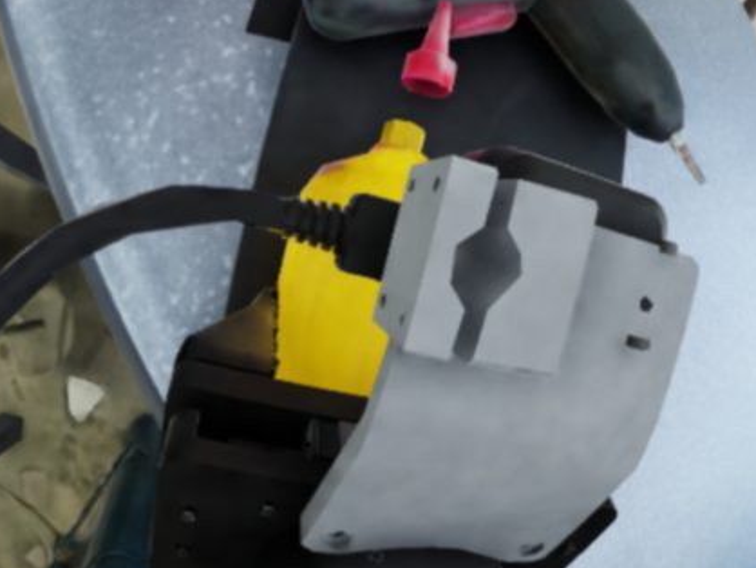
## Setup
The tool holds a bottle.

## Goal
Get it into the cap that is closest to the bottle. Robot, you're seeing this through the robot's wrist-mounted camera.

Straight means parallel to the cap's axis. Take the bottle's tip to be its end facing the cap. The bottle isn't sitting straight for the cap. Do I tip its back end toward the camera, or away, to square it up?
Away

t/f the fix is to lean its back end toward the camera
false

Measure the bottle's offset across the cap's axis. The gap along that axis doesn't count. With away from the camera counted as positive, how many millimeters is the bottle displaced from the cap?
-4.1 mm

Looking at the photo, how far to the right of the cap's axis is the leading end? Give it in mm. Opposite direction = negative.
-3.4
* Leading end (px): (405, 129)
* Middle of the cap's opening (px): (425, 87)
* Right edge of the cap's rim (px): (447, 93)
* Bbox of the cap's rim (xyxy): [404, 78, 447, 95]
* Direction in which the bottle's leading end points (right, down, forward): [0.24, -0.95, 0.20]
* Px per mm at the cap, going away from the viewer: 0.9
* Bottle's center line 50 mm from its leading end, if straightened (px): (369, 261)
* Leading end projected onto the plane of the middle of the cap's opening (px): (417, 81)
